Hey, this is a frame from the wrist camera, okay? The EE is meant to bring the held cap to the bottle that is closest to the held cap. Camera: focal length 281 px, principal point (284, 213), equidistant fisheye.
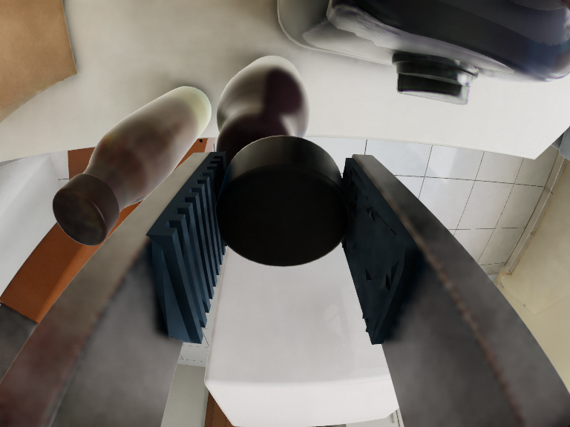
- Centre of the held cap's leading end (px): (282, 187)
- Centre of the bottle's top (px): (252, 159)
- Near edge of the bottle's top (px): (255, 128)
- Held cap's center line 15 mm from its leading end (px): (282, 226)
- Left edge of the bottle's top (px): (219, 156)
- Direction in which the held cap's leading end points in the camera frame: [0.00, -0.66, 0.75]
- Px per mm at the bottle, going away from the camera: 2.8
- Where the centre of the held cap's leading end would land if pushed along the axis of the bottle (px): (282, 160)
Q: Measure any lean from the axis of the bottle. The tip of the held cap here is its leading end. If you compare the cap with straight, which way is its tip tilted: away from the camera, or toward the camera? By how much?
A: Toward the camera, 6.1 degrees
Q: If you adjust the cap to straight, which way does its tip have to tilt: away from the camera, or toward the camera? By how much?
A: Away from the camera, 6.1 degrees
